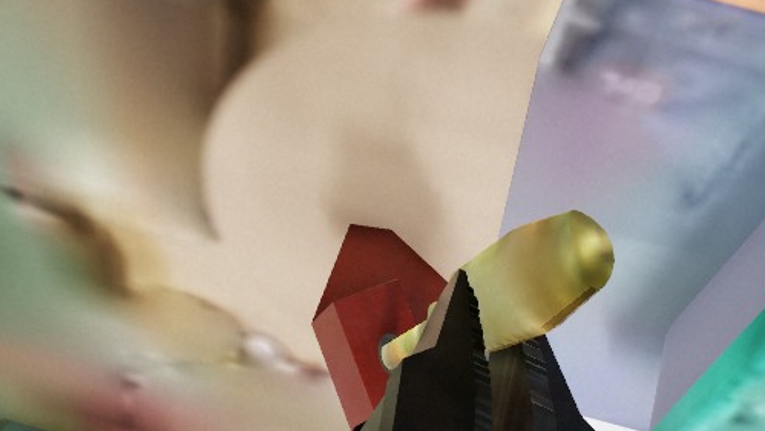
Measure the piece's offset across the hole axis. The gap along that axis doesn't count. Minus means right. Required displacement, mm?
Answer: -2.0 mm
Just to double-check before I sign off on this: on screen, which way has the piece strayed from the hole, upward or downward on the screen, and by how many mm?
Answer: Downward, 0.9 mm
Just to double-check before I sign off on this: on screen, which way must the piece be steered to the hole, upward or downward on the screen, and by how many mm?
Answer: Upward, 0.9 mm
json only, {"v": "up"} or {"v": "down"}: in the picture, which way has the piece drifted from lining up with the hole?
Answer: {"v": "down"}
